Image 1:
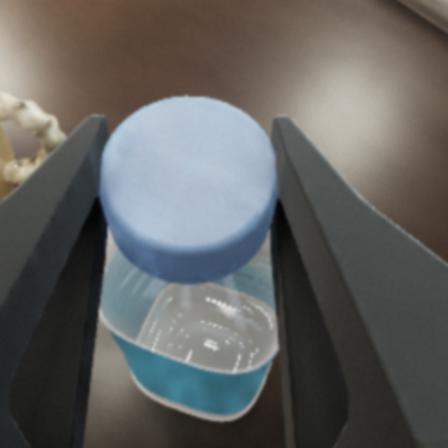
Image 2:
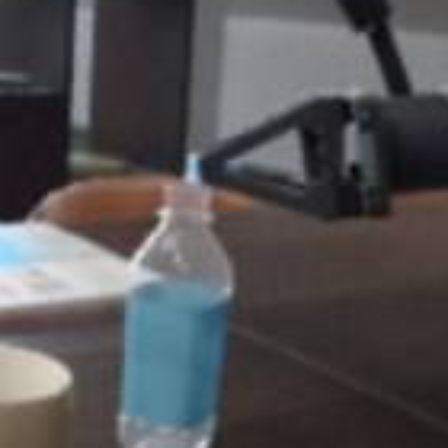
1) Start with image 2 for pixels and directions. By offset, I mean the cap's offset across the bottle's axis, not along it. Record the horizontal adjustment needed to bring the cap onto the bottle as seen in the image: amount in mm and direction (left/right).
14.2 mm left
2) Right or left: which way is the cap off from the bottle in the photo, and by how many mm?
Right, 14.2 mm
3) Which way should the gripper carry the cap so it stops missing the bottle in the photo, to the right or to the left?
It should carry it to the left.
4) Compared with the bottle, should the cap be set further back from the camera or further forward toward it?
Further back
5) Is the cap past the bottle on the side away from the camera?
No
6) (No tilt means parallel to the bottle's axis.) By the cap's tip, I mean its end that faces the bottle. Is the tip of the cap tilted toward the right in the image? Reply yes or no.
no
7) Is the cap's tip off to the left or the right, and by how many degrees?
The left, 4.4°
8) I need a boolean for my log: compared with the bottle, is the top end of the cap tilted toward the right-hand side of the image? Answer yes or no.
yes
